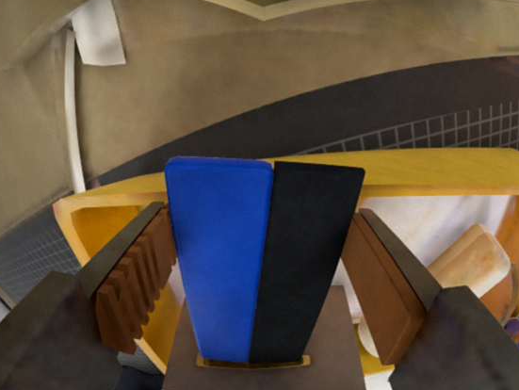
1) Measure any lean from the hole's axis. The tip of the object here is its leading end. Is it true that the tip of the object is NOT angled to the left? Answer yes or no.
no
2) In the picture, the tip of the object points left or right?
left
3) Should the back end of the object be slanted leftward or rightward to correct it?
It should be slanted leftward.
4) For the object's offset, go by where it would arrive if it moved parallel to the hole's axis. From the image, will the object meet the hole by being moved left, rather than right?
No
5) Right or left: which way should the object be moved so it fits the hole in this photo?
right
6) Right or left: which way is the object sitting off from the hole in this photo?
left
